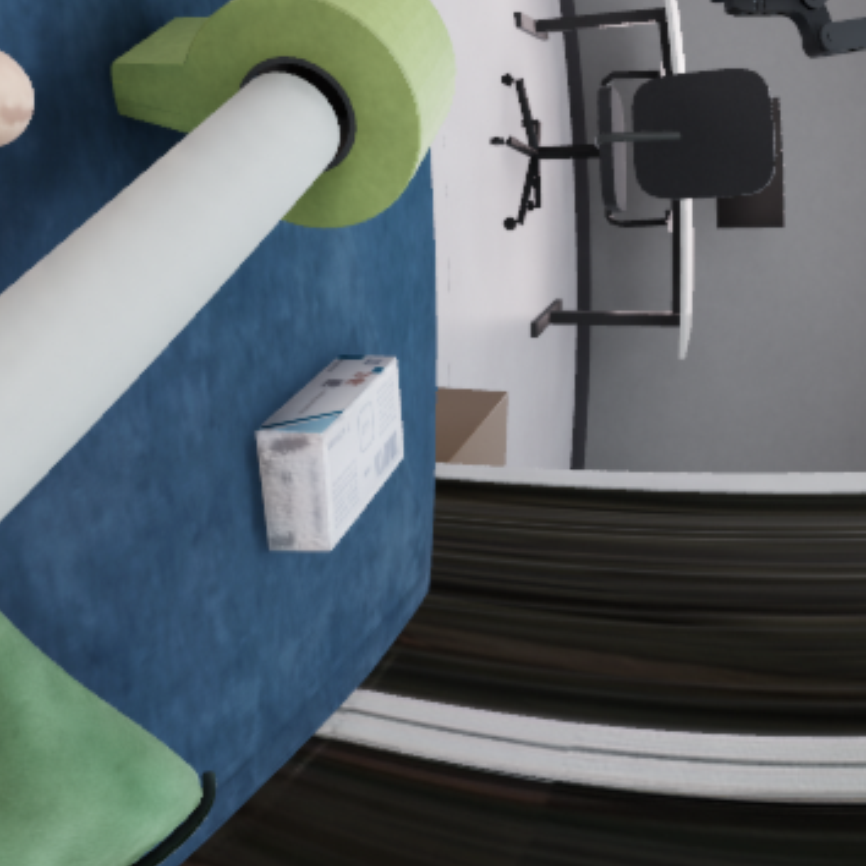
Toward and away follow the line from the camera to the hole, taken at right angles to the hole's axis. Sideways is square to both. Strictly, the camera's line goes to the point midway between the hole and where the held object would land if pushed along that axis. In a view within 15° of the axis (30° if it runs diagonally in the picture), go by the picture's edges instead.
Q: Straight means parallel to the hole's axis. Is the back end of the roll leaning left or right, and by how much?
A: Left, 2°

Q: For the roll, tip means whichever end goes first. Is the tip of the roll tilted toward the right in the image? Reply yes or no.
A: yes

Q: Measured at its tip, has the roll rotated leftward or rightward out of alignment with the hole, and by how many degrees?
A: Rightward, 2°

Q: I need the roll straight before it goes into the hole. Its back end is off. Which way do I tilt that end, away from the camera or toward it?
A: Toward the camera.

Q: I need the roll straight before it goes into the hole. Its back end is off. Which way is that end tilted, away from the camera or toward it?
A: Away from the camera.
